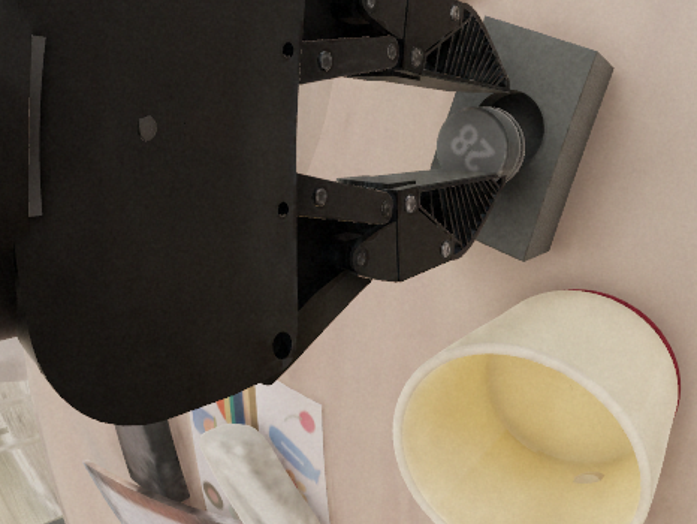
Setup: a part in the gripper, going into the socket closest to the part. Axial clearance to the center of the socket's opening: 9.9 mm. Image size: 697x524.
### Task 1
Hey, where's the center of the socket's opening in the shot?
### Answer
[506, 129]
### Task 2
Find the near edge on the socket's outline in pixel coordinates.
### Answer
[543, 135]
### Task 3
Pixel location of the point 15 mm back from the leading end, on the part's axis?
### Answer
[472, 147]
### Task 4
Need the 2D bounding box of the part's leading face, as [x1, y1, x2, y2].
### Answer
[454, 107, 525, 186]
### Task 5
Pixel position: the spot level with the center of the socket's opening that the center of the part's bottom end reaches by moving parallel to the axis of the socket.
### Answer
[499, 148]
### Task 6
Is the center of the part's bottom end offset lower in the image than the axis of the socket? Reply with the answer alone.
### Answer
Yes
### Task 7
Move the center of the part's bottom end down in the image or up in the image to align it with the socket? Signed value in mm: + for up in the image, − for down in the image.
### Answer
+8.0
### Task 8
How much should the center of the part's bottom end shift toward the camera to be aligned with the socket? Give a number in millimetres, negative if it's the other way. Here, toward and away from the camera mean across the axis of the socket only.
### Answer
+1.9
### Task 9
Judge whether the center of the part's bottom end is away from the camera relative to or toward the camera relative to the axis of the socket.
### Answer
Away
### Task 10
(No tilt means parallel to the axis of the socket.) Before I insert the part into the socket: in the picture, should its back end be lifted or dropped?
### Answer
Lifted
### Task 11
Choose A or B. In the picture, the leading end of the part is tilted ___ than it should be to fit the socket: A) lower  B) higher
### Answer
B
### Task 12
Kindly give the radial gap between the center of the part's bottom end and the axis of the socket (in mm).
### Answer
8.3 mm
